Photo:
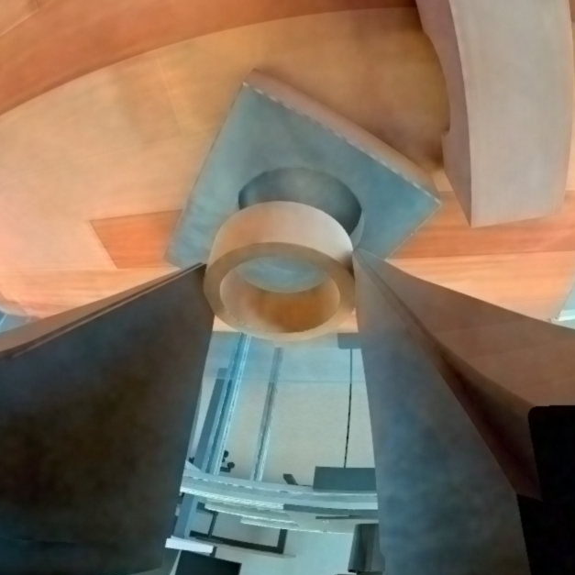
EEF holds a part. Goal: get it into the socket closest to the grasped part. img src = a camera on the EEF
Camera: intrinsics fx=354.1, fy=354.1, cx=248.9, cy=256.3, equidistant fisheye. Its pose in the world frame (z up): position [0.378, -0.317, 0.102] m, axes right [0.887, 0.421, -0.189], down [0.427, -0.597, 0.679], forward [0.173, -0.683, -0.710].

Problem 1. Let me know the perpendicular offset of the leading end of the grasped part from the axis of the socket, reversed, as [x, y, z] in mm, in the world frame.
[1.5, 3.1, 0.0]

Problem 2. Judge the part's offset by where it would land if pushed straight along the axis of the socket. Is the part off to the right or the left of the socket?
It's off to the left.

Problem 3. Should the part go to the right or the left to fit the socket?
It should go to the right.

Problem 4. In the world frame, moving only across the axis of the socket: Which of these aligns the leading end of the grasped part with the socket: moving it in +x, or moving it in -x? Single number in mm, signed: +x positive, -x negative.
1

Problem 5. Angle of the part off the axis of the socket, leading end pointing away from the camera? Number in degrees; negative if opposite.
-1

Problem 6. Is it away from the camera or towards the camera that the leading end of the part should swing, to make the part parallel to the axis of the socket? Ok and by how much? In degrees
1° away

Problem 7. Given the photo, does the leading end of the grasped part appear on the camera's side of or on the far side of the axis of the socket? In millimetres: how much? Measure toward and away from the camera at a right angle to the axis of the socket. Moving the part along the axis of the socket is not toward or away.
2 mm to the far side

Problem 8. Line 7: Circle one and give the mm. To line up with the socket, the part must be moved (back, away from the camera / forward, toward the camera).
Forward, toward the camera, 2 mm
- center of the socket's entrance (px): (297, 224)
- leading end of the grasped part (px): (282, 258)
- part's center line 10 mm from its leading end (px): (280, 284)
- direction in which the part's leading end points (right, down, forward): [0.13, -0.70, 0.70]
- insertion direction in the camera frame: [0.19, -0.68, 0.71]
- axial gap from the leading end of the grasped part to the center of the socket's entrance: 13 mm
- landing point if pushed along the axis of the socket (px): (288, 229)
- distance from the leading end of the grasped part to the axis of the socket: 3 mm
